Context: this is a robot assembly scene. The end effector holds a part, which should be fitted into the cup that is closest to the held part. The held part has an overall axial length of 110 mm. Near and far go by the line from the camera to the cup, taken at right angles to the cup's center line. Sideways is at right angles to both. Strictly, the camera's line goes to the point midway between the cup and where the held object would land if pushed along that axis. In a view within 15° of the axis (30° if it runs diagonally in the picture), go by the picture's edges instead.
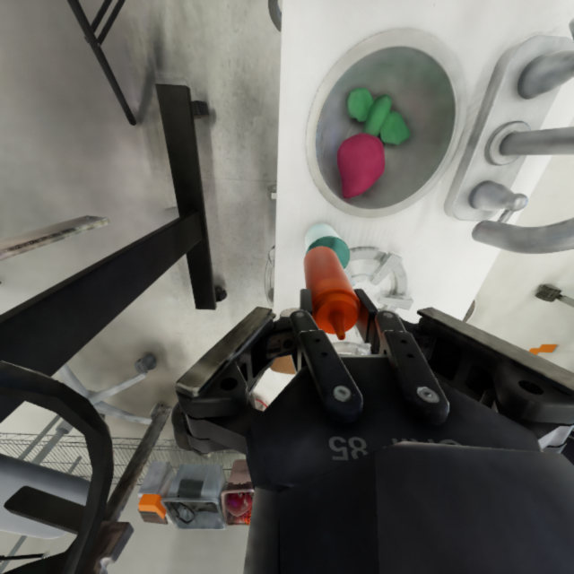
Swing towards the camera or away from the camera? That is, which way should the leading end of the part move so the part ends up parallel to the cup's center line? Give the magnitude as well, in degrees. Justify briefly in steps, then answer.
If it were straight, the part would be seen about 25° from end-on
It's seen about 24° from end-on
Its tail end leans 25 - 24 = 1° towards the camera, so its leading end points away from the camera
Final answer: Towards, 1 degree
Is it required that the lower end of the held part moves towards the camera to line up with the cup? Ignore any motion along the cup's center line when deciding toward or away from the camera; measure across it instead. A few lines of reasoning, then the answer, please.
Leading end at [320, 262], cup at [327, 258]
Gap along the axis ≈ 17.9 mm
Pushed straight in, it lands at [318, 255]
Its miss has a component of 5.5 px towards the camera
Scale that way ≈ 0.87 px/mm
Offset = 5.5 / 0.87 = 6.3 mm
Final answer: No
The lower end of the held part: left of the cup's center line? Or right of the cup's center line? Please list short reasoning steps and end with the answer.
Leading end at [320, 262], cup at [327, 258]
Gap along the axis ≈ 17.9 mm
Pushed straight in, it lands at [318, 255]
Its miss has a component of 7.8 px left
Scale that way ≈ 0.97 px/mm
Offset = 7.8 / 0.97 = 8.0 mm
Final answer: Left
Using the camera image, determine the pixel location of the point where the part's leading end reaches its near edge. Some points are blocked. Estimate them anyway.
[315, 246]
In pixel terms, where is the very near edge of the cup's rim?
[321, 238]
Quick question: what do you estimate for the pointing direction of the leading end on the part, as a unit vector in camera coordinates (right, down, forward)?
[0.02, -0.49, 0.87]
